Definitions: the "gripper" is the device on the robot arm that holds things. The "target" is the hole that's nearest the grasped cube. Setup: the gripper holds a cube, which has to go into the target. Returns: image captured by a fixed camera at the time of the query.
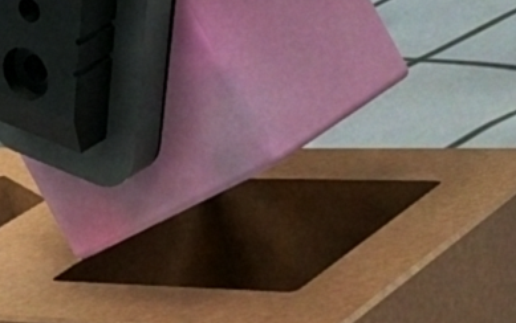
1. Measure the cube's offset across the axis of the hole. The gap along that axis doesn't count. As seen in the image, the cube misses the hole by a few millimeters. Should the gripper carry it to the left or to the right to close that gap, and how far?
To the left, 1.4 mm
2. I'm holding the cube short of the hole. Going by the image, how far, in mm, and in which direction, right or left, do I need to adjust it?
1.4 mm, left
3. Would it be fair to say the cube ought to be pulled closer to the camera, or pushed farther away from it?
pushed
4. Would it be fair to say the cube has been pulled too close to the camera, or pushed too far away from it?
pulled
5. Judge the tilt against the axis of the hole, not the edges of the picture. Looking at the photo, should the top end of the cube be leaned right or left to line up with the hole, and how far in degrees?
Right, 17°
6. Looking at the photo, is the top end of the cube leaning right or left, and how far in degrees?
Left, 17°
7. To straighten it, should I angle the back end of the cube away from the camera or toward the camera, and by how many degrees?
Toward the camera, 13 degrees
